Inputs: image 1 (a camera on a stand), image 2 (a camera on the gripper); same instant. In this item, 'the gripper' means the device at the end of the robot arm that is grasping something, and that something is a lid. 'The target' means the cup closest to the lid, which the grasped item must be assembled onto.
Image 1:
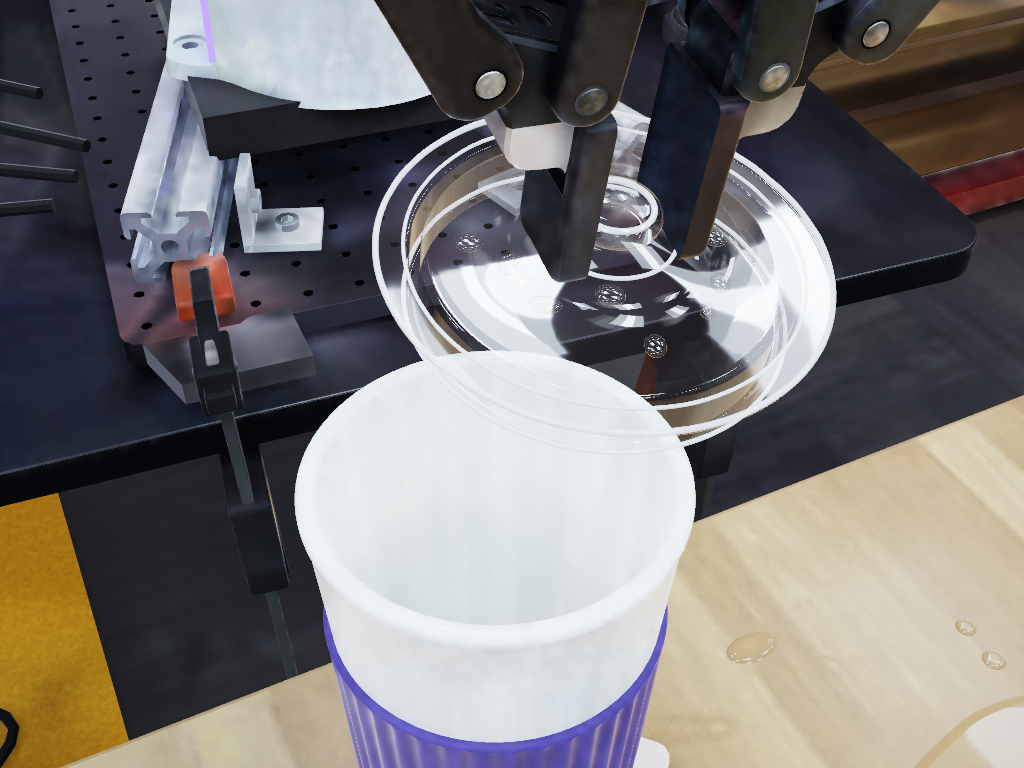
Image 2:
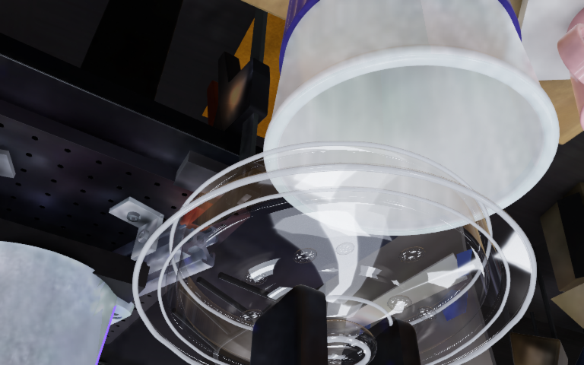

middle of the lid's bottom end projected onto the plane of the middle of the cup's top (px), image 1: (586, 433)
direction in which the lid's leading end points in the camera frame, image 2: [0.00, -0.71, 0.71]
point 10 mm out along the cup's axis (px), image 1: (495, 444)
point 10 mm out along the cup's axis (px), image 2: (407, 191)
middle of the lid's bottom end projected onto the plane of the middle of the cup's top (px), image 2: (330, 145)
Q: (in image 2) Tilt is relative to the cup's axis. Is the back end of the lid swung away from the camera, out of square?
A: No
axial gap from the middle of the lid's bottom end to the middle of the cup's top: 38.8 mm
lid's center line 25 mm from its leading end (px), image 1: (614, 212)
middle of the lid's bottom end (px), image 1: (595, 301)
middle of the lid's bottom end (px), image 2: (328, 259)
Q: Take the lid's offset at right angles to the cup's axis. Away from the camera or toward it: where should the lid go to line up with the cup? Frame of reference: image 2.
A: Away from it
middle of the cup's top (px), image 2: (404, 165)
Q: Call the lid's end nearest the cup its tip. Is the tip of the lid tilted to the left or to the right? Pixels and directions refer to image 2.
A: The tip is tilted to the left.
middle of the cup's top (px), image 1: (495, 476)
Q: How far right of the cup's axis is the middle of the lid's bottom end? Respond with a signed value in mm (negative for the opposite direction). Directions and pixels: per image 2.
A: -22.6
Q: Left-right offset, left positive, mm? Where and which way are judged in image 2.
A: 22.6 mm
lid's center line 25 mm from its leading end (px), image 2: (334, 348)
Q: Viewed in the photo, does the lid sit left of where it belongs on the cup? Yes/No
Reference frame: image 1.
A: No
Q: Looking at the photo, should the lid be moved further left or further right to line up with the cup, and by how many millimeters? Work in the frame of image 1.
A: Further left, 20.4 mm
